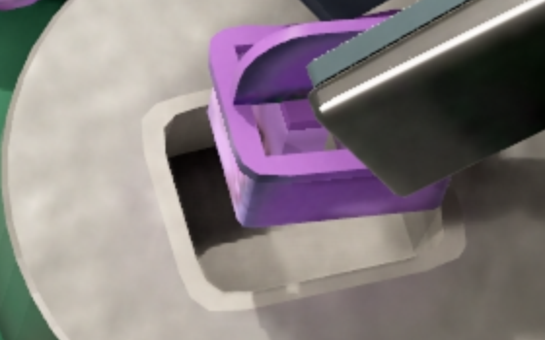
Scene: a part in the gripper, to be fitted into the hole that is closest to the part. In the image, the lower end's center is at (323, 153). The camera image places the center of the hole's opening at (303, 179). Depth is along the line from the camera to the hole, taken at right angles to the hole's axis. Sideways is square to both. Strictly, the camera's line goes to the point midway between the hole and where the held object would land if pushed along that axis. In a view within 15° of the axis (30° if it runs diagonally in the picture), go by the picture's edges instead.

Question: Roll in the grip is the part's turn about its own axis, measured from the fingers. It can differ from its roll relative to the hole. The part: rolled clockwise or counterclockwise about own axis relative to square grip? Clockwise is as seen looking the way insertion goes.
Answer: Clockwise
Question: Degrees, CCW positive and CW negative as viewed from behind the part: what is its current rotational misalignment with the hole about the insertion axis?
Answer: -5°
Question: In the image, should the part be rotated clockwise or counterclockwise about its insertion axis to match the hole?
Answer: counterclockwise
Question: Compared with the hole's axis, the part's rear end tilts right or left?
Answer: Left
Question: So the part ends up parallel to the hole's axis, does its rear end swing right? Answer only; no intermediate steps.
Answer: Yes
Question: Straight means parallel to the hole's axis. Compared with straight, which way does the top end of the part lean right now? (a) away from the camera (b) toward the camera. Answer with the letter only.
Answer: a
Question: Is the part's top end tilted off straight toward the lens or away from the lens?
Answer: Away from the lens, 12 degrees.
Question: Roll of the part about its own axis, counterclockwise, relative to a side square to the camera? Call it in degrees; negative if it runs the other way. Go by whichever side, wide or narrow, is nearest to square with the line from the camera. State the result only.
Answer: 27
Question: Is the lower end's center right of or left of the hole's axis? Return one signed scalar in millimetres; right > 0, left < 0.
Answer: 0.7
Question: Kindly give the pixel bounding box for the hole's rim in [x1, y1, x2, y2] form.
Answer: [152, 64, 454, 301]
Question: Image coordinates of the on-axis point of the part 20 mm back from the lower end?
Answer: (356, 41)
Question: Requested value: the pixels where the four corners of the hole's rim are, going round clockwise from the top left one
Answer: (152, 111), (393, 64), (454, 248), (208, 301)
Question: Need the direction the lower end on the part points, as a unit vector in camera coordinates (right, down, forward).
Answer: [-0.19, 0.64, 0.74]
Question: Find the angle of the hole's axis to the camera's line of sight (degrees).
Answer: 26 degrees
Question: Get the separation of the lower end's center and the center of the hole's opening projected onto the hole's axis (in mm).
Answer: 8.0 mm
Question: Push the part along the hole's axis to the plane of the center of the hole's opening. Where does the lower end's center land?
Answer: (309, 180)
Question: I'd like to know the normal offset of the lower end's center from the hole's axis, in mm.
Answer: 0.7 mm
